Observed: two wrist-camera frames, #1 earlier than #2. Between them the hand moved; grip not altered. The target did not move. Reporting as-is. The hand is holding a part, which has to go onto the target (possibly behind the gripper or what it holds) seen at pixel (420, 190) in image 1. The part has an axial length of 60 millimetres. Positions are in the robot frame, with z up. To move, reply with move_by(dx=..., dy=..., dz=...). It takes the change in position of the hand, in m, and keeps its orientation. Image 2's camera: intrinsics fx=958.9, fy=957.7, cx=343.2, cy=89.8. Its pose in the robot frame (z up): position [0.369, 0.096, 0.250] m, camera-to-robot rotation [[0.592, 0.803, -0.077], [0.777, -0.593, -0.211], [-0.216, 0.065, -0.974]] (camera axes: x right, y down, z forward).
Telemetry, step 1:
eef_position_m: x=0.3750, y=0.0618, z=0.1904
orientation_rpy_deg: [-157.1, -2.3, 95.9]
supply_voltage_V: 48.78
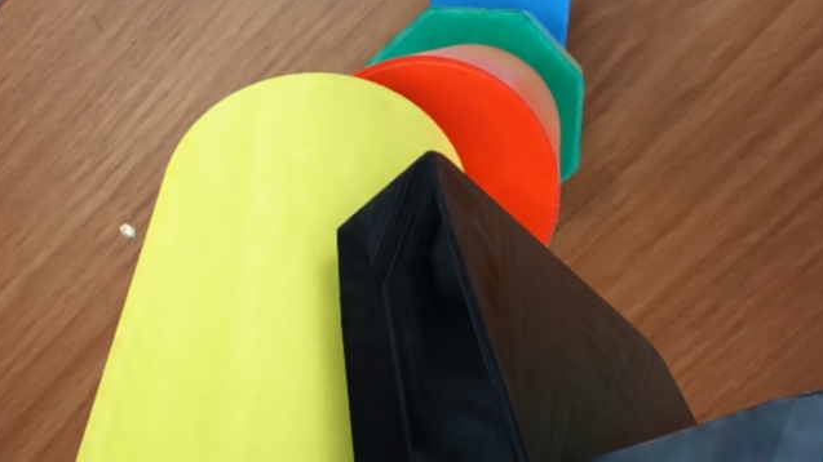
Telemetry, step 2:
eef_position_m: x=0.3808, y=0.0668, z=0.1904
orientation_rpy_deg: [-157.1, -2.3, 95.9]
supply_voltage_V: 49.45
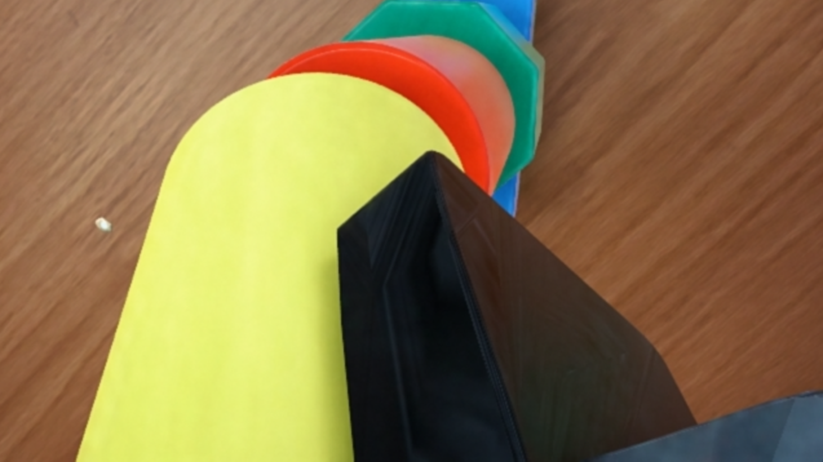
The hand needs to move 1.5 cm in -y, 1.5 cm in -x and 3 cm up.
move_by(dx=-0.0150, dy=-0.0150, dz=0.0300)
